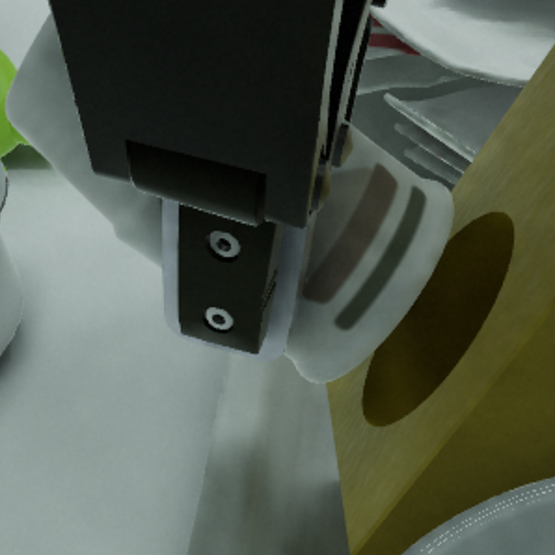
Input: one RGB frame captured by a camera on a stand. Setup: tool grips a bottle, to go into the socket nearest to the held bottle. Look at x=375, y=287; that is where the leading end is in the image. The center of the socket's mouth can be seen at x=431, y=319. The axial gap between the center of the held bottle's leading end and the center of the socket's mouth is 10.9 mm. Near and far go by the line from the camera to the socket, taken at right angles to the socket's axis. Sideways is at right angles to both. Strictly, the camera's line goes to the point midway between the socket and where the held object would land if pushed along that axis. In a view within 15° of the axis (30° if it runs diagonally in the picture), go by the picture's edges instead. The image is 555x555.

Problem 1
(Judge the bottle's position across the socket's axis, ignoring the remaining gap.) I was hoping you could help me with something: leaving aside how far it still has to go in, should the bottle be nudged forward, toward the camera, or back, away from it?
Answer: forward
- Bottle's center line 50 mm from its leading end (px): x=146, y=118
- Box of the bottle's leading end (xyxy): [306, 188, 456, 385]
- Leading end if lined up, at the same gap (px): x=384, y=289
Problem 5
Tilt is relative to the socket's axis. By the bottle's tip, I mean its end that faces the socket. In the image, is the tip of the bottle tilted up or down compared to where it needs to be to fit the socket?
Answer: down
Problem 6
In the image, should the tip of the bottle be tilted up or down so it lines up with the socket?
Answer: up
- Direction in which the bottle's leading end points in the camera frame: [0.79, 0.48, 0.37]
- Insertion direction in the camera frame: [0.84, 0.45, 0.31]
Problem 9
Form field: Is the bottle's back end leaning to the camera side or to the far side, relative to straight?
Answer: The back end leans 3° to the camera side.
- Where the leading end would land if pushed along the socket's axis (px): x=422, y=316
